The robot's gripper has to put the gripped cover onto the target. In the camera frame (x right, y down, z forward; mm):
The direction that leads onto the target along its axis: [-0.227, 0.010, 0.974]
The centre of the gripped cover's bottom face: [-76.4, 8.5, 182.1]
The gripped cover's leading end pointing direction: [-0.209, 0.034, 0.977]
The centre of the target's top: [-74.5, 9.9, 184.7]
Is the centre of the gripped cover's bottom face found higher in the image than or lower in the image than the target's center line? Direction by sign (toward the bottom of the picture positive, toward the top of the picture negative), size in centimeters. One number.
-0.1

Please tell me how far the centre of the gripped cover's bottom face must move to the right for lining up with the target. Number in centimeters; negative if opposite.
0.2

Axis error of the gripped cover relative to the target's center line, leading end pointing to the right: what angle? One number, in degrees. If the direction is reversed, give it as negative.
1

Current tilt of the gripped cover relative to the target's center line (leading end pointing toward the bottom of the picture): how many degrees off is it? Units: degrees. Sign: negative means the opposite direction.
1
